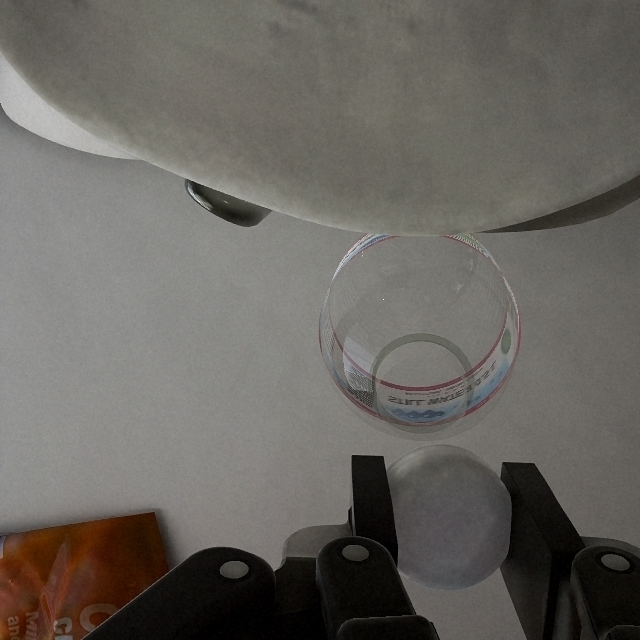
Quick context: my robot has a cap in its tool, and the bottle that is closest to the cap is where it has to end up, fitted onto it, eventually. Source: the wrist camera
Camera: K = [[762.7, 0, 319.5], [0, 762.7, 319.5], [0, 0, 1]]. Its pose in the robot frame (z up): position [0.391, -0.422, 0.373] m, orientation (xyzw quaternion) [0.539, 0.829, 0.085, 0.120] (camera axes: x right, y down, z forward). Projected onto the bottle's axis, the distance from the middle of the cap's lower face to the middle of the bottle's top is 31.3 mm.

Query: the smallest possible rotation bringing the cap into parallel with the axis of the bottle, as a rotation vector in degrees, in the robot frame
[-1, 15, 0]

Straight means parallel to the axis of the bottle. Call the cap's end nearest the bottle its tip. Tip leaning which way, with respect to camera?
Away from the camera.

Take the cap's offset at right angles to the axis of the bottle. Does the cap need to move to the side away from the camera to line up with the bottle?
No

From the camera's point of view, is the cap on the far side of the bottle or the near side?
The far side

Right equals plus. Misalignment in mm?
2.2 mm

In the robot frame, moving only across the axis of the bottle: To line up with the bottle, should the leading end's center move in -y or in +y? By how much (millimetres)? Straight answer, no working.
8.2 mm -y

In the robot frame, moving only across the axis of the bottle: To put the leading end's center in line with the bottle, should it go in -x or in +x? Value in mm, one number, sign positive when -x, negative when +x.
10.2

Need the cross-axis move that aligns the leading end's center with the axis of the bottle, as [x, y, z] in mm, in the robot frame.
[-10.2, -8.2, 0.0]

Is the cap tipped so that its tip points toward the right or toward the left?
Its tip points toward the left.

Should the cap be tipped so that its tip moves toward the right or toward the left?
Its tip should move toward the right.
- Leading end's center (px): [439, 509]
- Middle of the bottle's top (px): [421, 399]
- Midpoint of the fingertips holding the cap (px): [438, 500]
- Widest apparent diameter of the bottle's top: 90 px
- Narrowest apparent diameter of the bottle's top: 83 px
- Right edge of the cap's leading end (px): [505, 504]
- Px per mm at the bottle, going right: 4.0
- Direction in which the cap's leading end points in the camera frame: [0.02, -0.02, 1.00]
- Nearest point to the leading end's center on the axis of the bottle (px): [424, 454]
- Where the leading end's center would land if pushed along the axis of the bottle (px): [434, 446]
